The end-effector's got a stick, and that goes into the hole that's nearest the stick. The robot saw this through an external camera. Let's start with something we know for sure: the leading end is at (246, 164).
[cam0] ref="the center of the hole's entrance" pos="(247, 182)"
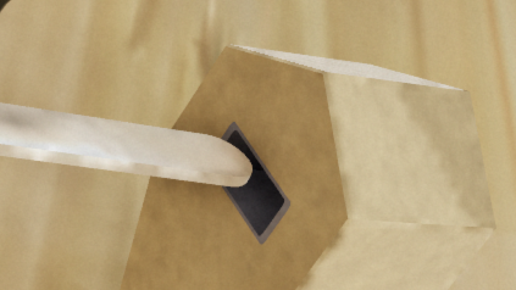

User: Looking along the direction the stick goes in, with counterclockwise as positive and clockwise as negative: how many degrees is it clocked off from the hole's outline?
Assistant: 5°
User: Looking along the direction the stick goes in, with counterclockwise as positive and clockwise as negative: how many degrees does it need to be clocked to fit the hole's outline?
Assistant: -5°
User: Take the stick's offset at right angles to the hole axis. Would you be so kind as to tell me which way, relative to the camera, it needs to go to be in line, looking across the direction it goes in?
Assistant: Away from the camera
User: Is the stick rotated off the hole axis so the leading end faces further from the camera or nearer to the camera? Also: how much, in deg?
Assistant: 5° nearer
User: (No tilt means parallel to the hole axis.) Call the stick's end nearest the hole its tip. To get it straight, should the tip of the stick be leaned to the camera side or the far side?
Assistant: Lean it 5° to the far side.
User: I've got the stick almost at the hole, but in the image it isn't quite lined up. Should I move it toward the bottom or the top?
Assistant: bottom
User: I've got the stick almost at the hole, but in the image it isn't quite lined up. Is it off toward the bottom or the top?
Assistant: top
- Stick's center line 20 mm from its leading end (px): (128, 147)
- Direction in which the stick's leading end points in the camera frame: [0.77, 0.12, 0.62]
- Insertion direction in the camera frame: [0.72, 0.06, 0.69]
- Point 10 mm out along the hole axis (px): (194, 178)
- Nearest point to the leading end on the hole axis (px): (231, 181)
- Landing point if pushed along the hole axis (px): (262, 165)
